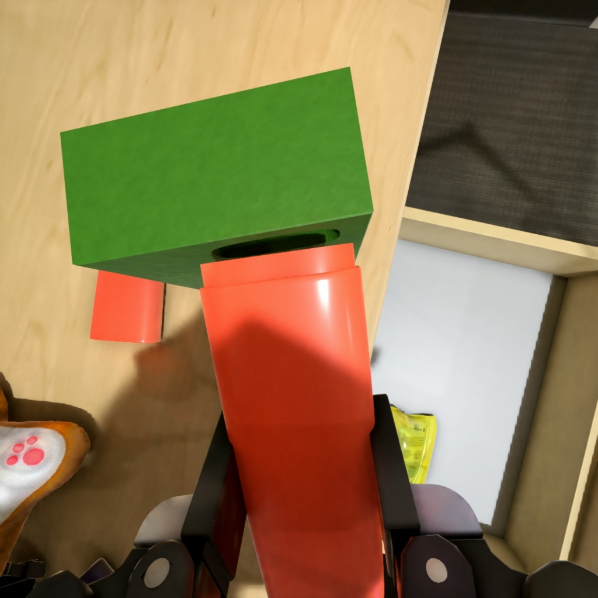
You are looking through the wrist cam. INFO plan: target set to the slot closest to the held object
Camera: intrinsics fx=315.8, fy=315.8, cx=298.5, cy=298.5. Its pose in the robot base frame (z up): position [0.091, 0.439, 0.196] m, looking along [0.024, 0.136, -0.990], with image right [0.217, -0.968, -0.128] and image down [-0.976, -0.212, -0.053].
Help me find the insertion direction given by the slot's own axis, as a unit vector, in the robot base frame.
[0.93, 0.36, 0.00]

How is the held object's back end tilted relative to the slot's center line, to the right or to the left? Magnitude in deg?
0°

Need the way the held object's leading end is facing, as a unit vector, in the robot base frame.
[0.92, 0.32, 0.21]

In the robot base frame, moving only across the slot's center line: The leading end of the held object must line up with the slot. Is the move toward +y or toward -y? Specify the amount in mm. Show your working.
Move to the right ≈ 0.4 mm, along [0.35, -0.92, -0.17]
Move away from the viewer ≈ 23.3 mm, along [-0.06, 0.16, -0.99]
y: 0.4 × -0.92 + 23.3 × 0.16 = 3.4 mm
Final answer: 3.4 mm +y

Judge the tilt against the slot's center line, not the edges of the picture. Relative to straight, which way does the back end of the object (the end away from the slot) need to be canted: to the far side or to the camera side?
Camera side

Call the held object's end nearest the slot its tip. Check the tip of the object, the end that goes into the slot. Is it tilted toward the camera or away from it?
Toward the camera

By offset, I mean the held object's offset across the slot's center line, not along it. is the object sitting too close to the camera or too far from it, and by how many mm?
too close to the camera, 23.3 mm

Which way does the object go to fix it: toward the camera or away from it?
Away from the camera, 23.3 mm.

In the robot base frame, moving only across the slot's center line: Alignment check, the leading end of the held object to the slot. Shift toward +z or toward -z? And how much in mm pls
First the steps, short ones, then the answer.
Move to the right ≈ 0.4 mm, along [0.35, -0.92, -0.17]
Move away from the viewer ≈ 23.3 mm, along [-0.06, 0.16, -0.99]
z: 0.4 × -0.17 + 23.3 × -0.99 = -23.1 mm
Final answer: 23.1 mm -z
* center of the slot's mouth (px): (276, 244)
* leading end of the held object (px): (276, 253)
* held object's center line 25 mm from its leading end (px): (289, 343)
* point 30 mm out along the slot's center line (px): (288, 332)
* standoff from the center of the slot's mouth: 8.3 mm
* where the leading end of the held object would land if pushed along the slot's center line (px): (272, 223)
